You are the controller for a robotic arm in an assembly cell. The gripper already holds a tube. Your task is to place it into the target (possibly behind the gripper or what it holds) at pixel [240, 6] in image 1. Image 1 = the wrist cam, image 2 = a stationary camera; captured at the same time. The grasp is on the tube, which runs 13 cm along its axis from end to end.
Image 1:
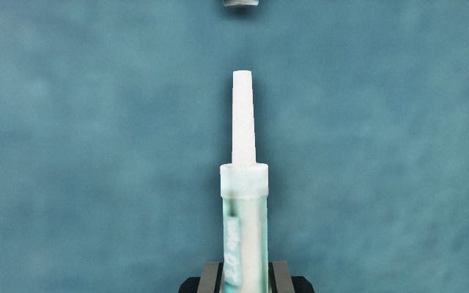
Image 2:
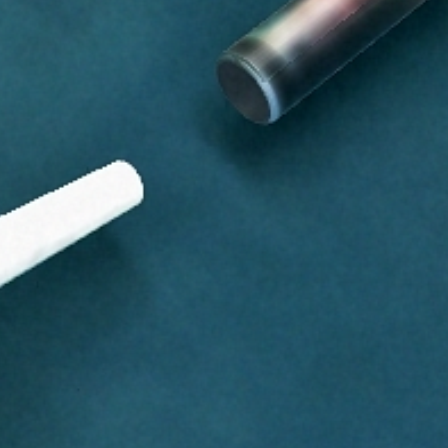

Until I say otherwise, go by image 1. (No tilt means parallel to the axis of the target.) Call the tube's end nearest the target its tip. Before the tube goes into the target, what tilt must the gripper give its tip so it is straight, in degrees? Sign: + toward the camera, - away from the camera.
+14°
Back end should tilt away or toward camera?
away
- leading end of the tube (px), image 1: (242, 71)
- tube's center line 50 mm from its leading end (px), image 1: (245, 221)
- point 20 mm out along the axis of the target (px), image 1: (241, 70)
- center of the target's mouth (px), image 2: (242, 91)
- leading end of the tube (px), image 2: (127, 182)
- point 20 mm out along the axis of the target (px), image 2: (129, 180)
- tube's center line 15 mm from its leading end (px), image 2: (36, 231)
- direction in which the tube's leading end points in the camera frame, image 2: [0.75, -0.42, 0.52]
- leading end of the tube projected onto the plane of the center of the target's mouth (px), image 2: (243, 91)
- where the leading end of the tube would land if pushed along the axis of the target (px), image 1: (241, 5)
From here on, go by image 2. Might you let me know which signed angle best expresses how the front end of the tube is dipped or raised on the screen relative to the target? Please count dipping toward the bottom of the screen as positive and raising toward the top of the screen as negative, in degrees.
+8°
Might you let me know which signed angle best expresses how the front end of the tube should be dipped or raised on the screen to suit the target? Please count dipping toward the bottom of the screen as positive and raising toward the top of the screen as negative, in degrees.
-8°
